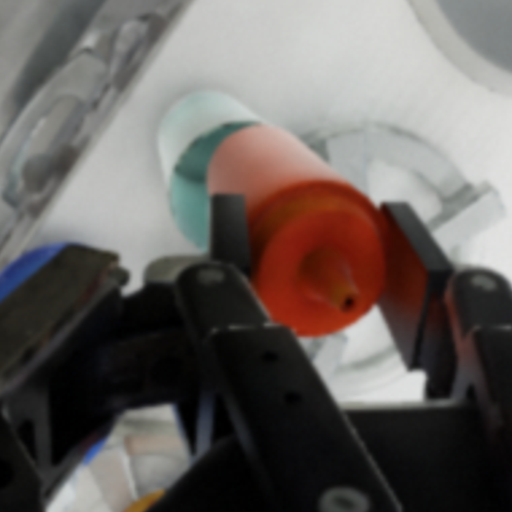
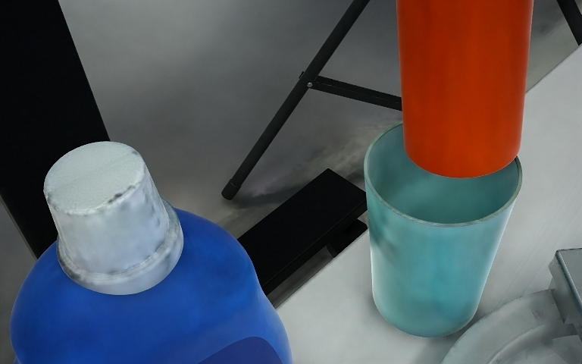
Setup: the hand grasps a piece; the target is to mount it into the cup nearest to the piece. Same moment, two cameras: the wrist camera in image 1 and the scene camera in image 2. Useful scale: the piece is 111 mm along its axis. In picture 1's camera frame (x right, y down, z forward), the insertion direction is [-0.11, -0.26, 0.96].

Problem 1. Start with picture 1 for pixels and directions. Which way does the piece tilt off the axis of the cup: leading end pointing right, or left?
Right
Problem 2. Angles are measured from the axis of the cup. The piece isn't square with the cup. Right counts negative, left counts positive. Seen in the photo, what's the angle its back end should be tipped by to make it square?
-6°
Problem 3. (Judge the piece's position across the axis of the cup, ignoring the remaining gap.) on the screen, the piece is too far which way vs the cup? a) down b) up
b
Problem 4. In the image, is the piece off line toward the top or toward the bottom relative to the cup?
Toward the top
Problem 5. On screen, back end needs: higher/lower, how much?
Lower, 6°
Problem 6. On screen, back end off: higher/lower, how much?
Higher, 6°
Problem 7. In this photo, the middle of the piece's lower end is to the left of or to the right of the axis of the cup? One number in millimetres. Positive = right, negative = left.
5
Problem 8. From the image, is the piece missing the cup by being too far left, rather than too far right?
No
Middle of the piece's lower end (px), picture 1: (260, 177)
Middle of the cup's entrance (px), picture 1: (240, 191)
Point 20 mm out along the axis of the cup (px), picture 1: (254, 213)
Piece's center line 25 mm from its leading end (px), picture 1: (272, 196)
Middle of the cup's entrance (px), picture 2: (441, 166)
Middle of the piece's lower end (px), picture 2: (461, 143)
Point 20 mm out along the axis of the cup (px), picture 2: (448, 115)
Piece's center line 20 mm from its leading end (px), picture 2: (462, 87)
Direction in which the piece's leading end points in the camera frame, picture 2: [0.14, 0.77, 0.63]
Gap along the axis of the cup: 4 mm
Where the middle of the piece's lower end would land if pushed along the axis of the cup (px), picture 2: (459, 154)
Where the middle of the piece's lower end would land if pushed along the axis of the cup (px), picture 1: (256, 173)
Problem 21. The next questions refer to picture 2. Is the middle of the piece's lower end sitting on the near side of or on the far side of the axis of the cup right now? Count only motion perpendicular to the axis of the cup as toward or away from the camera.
Far side
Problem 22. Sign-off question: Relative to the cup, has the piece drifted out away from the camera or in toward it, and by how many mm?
Out away from the camera, 6 mm
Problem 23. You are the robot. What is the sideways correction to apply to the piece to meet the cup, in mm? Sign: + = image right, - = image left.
-5 mm
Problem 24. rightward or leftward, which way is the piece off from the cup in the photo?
rightward
